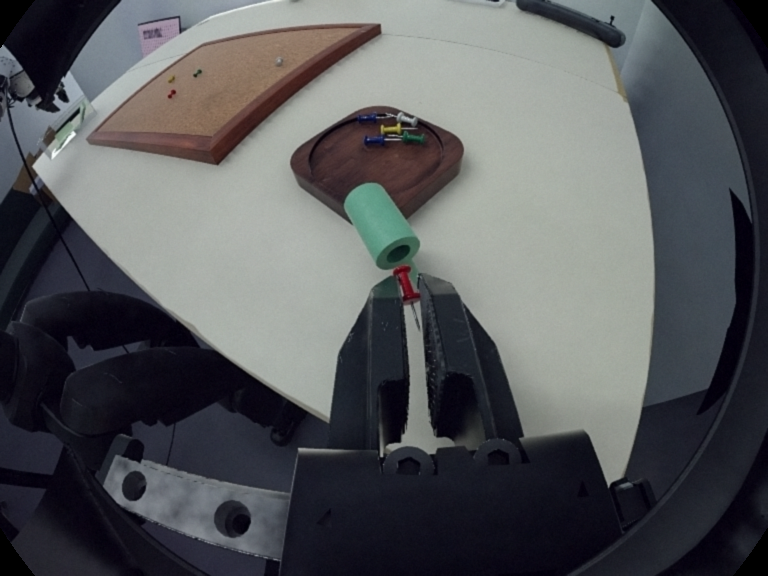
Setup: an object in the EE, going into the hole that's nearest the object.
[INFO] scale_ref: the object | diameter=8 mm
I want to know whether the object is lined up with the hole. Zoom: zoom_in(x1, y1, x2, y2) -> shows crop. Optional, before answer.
zoom_in(350, 200, 500, 350)
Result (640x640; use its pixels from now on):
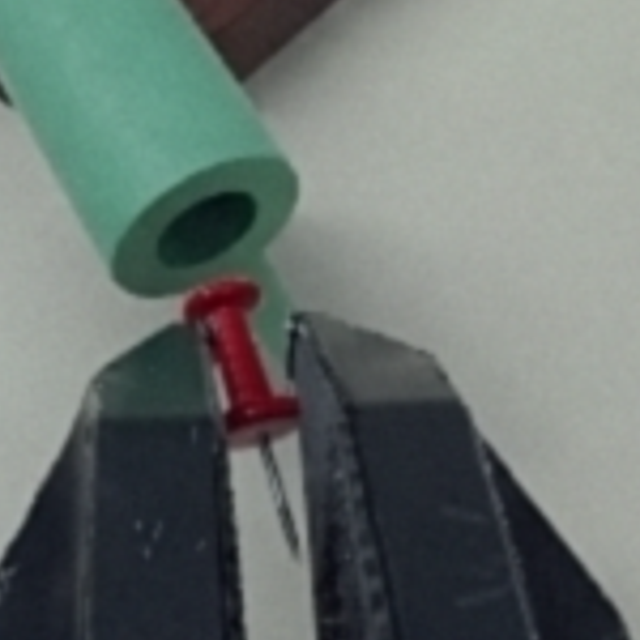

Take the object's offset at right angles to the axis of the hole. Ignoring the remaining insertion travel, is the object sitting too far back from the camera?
Yes.

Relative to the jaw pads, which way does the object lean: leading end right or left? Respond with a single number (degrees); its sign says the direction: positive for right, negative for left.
-13

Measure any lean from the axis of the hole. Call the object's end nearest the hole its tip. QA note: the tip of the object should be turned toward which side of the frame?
Left

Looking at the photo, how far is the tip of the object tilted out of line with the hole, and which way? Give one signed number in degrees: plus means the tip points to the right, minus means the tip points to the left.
13°

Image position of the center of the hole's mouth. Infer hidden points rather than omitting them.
(207, 230)

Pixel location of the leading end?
(218, 292)

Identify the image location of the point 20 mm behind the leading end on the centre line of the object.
(286, 519)

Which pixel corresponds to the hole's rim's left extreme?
(158, 260)

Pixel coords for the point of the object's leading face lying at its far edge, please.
(228, 307)

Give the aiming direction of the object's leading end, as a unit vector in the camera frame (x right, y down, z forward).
[-0.24, -0.90, 0.36]

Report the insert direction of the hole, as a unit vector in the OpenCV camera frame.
[-0.43, -0.79, 0.44]

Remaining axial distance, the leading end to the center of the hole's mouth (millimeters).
4.7 mm

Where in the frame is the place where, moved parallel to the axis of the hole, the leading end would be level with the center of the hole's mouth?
(193, 250)
